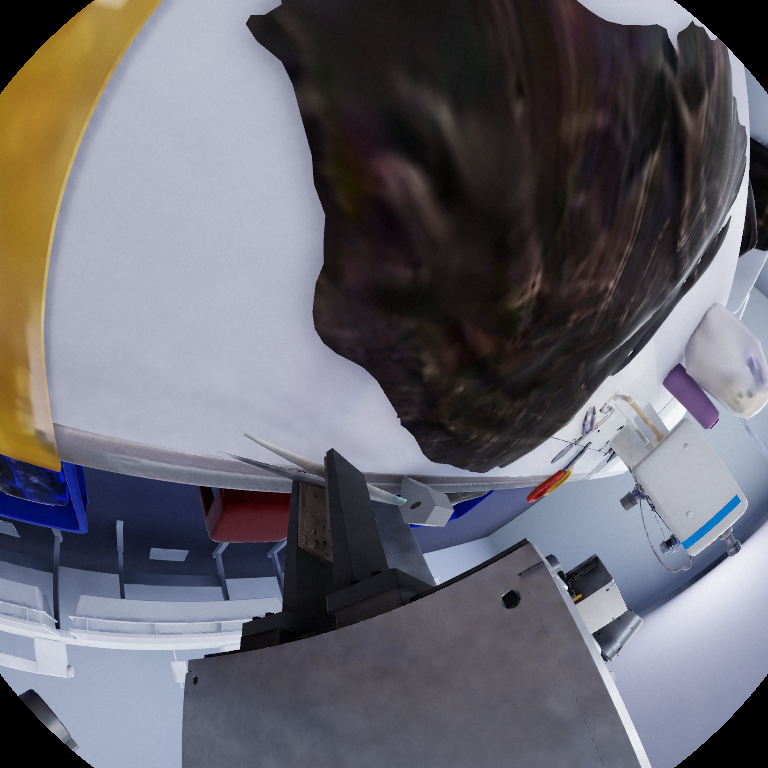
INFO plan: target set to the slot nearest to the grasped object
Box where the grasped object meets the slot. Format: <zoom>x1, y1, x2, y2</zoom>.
<zoom>350, 460, 450, 560</zoom>
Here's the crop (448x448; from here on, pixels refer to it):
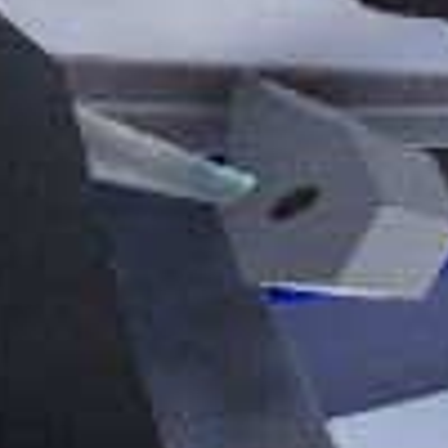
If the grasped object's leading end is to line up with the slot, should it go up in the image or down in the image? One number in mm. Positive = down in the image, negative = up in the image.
-0.5
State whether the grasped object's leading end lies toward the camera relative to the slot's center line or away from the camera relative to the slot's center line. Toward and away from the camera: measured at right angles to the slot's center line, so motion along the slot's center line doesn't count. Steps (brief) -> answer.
Leading end at (236, 191), slot at (295, 203)
Gap along the axis ≈ 31.0 mm
Pushed straight in, it lands at (317, 211)
Its miss has a component of 23.9 px toward the camera
Scale that way ≈ 4.99 px/mm
Offset = 23.9 / 4.99 = 4.8 mm
Answer: toward
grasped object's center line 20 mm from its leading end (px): (178, 174)
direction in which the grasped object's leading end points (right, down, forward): [0.48, 0.43, 0.77]
